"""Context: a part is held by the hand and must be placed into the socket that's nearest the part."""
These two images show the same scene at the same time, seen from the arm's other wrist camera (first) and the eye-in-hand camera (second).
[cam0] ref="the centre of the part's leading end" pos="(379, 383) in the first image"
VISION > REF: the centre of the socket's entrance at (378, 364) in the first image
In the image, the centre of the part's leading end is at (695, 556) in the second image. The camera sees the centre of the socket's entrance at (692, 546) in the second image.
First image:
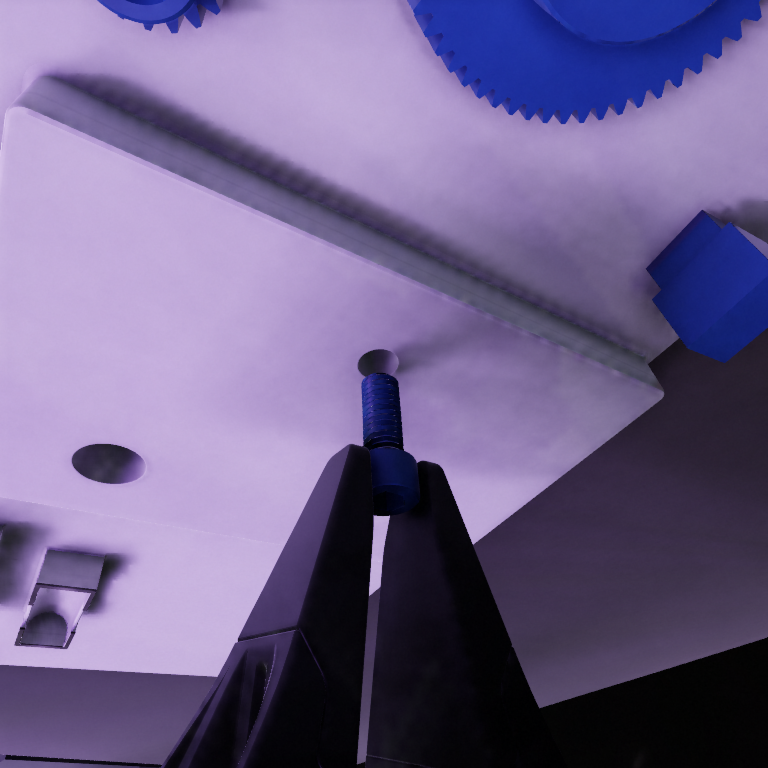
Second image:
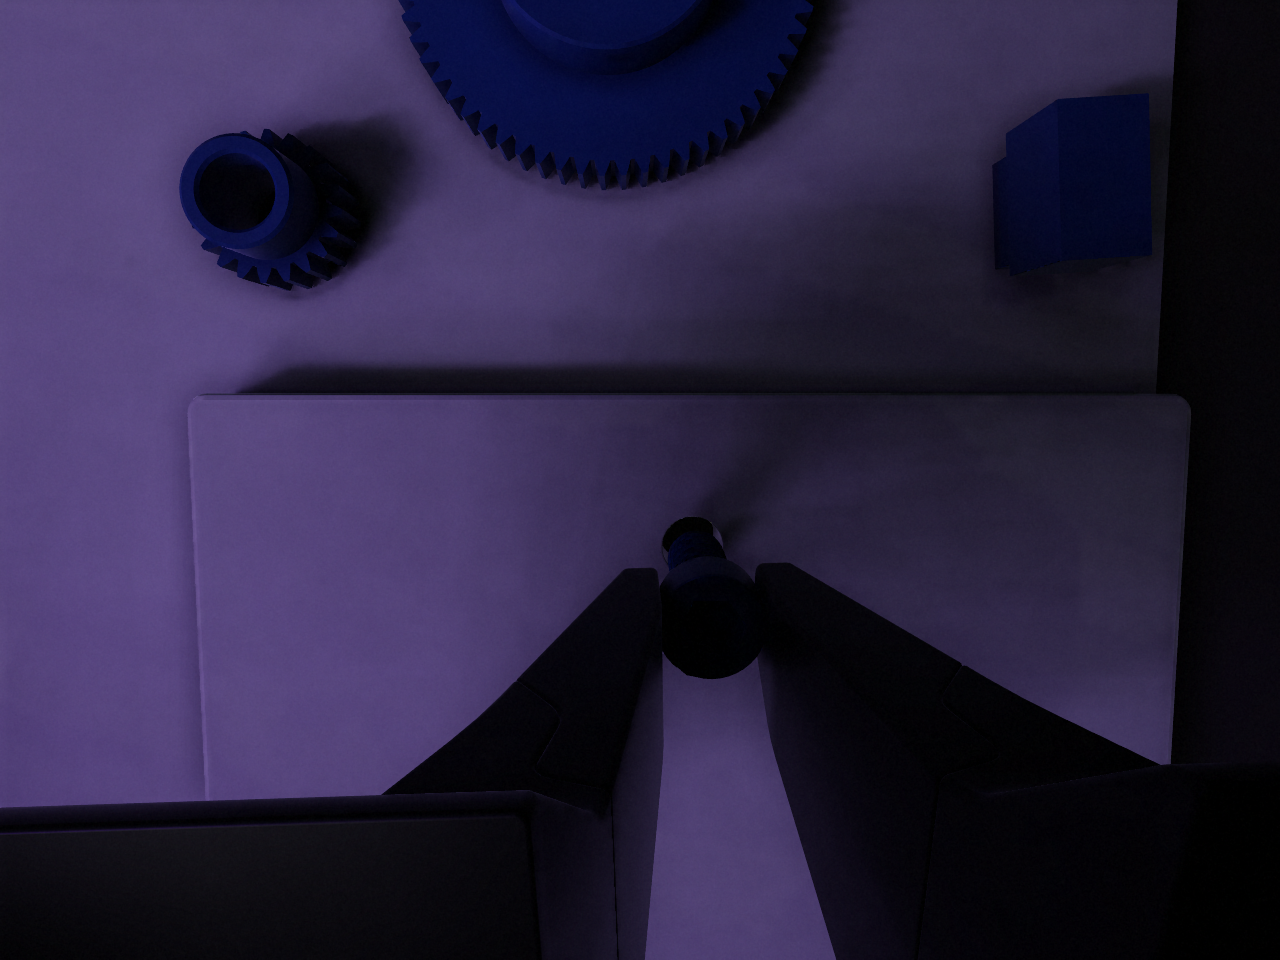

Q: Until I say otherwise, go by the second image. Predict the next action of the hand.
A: Swing the part's rear end 6° toward the top of the picture, pivoting on its leading end. Shift the part 1 mm toward the top of the picture. Then guide it straight in.
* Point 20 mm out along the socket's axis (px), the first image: (389, 434)
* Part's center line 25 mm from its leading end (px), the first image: (386, 485)
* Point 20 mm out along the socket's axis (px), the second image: (704, 573)
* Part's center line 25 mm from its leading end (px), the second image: (709, 615)
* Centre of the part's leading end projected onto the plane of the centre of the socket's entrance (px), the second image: (692, 550)
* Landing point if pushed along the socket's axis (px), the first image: (377, 366)
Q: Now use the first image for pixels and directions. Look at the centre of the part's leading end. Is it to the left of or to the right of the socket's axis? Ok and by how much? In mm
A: 0 mm
